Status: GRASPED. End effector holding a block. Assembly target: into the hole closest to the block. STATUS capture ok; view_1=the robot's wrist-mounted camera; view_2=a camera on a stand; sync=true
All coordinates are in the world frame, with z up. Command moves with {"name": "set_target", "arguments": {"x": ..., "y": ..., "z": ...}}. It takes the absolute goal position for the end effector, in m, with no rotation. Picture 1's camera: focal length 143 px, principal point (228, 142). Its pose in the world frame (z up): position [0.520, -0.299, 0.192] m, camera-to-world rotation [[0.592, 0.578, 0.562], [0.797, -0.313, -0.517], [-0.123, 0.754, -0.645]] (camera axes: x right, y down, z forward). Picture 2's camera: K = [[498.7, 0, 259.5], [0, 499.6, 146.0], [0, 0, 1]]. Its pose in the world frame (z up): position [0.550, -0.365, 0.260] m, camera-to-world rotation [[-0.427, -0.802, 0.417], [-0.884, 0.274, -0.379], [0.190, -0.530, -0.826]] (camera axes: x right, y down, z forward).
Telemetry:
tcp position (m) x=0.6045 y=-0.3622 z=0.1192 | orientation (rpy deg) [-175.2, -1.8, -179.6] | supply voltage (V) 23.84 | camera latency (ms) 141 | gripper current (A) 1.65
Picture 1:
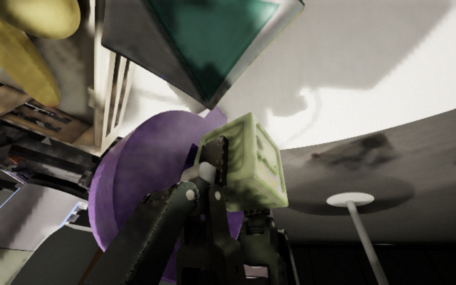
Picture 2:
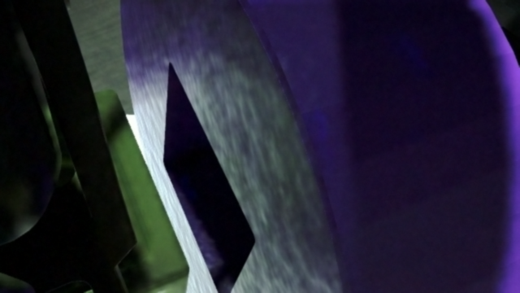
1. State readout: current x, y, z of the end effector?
x=0.6045 y=-0.3622 z=0.1192
